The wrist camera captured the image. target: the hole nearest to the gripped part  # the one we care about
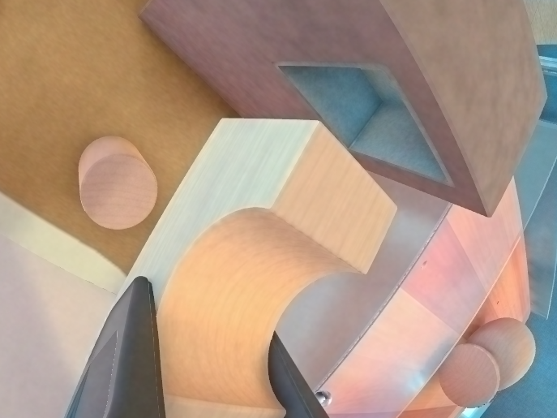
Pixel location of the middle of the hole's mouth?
(361, 120)

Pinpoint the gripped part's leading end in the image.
(307, 160)

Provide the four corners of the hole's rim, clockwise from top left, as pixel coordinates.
(277, 65), (383, 69), (448, 182), (348, 148)

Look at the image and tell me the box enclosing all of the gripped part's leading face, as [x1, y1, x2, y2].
[221, 117, 399, 206]

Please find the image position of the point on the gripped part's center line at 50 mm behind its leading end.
(185, 376)

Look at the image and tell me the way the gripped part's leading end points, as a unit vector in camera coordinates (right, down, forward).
[0.48, -0.84, 0.24]

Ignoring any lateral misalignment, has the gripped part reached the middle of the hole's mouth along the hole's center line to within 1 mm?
No

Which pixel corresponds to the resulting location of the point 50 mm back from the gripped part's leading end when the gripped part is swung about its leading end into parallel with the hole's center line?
(160, 347)

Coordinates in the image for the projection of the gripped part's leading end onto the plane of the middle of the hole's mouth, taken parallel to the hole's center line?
(349, 106)

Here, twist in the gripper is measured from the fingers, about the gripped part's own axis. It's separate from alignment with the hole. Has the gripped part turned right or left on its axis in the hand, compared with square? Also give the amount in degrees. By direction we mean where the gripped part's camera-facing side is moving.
Right, 5 degrees

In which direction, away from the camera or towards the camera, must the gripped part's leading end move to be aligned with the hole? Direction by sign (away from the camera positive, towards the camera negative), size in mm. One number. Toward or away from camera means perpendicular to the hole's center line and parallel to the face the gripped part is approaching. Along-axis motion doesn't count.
2.0

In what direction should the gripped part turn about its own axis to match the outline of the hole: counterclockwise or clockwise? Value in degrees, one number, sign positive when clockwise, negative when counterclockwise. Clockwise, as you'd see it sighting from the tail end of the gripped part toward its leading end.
-2

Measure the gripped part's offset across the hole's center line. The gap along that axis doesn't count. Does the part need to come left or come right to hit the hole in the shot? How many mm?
Right, 3.8 mm

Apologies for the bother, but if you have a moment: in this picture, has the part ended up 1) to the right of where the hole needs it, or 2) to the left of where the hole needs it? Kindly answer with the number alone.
2

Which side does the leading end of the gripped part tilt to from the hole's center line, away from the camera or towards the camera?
Away

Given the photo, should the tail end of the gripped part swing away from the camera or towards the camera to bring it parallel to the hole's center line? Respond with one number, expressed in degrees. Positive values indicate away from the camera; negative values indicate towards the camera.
6
